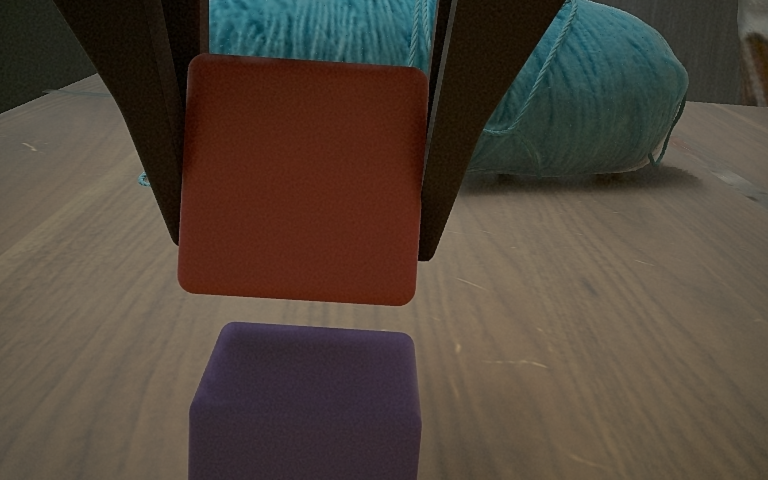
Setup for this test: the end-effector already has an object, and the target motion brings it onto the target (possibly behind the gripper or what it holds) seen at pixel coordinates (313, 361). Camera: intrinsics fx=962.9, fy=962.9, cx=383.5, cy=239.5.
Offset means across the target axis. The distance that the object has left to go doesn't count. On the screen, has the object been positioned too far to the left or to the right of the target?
It has been positioned too far to the left.

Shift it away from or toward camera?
Toward

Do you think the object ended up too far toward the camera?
No

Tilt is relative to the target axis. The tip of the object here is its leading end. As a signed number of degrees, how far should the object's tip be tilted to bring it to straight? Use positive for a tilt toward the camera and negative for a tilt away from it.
-14°

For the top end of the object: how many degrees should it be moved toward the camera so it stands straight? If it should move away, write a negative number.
+14°

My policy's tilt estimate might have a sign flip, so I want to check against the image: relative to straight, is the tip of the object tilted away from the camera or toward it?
The tip is tilted toward the camera.
